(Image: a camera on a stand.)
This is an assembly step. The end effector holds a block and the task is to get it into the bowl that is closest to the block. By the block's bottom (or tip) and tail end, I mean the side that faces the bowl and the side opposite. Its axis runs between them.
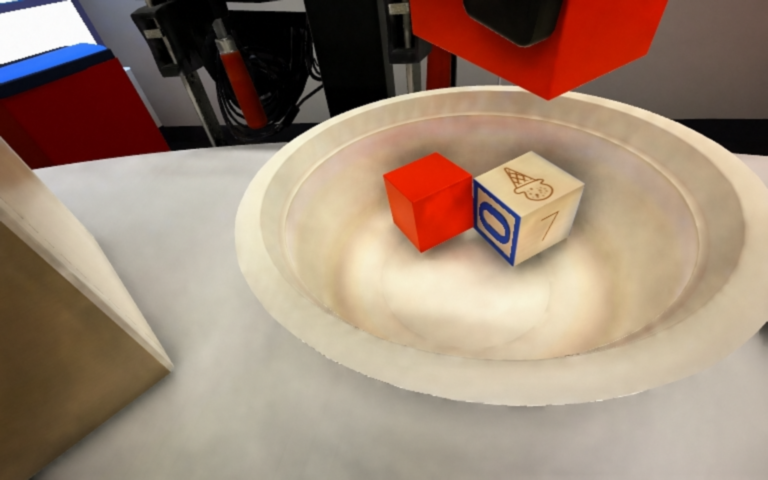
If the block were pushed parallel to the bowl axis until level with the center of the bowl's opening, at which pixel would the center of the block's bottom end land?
(496, 154)
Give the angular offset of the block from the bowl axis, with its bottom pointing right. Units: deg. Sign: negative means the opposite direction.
1
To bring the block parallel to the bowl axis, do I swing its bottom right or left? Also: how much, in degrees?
1° left
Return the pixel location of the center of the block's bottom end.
(509, 43)
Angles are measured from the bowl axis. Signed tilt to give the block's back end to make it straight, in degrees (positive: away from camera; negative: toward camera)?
+8°
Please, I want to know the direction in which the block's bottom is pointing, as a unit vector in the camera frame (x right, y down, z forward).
[0.17, 0.63, 0.76]
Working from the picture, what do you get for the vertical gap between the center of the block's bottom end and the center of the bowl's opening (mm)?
34.2
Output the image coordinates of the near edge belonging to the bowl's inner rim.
(440, 353)
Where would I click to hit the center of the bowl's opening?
(467, 165)
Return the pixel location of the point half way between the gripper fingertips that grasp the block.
(562, 2)
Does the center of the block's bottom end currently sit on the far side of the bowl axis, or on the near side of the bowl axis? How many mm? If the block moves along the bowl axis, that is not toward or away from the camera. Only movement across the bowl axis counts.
7.2 mm to the far side
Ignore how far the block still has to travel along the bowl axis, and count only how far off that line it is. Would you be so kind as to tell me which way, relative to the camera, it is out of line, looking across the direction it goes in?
Away from the camera
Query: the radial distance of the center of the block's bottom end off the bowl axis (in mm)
11.7
